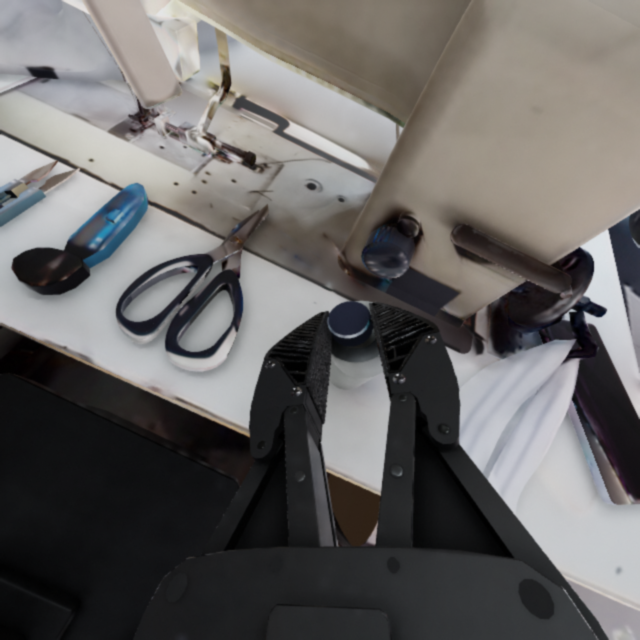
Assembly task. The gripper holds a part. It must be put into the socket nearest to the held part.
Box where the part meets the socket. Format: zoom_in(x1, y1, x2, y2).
zoom_in(300, 290, 400, 390)
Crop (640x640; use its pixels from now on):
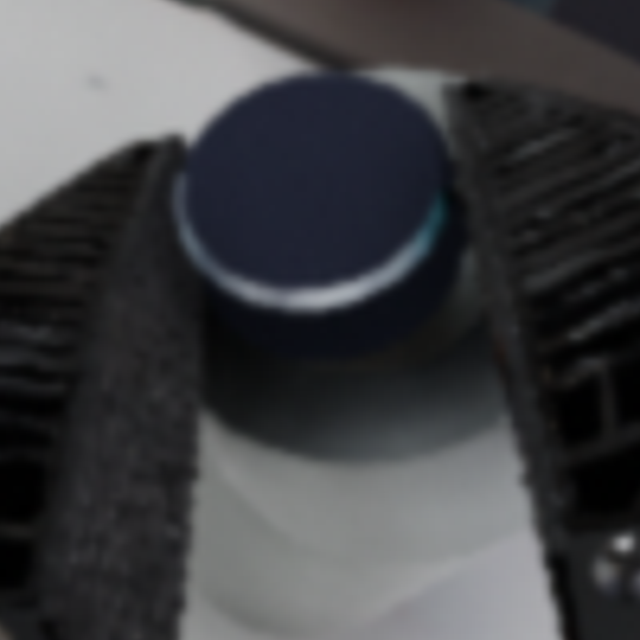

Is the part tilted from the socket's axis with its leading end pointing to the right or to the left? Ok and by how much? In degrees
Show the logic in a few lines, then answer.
Leading end at (332, 249)
10 mm back along its center line: (315, 196)
If it were straight, that would be at (314, 194)
The difference has a component of 0.6 px to the right
At about 10.93 px/mm, that's 0.6 / 10.93 = 0.1 mm
Its tail end leans asin(0.1 / 10) = 1° that way, so its leading end points to the left
Answer: 1 deg left

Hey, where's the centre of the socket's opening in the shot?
(367, 253)

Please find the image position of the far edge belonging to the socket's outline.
(333, 147)

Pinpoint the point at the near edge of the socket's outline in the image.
(405, 370)

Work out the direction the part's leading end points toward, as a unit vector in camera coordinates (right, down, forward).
[0.25, 0.51, 0.82]

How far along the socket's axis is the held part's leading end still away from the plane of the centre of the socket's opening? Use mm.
6.3 mm

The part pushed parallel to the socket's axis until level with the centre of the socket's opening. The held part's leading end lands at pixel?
(342, 280)
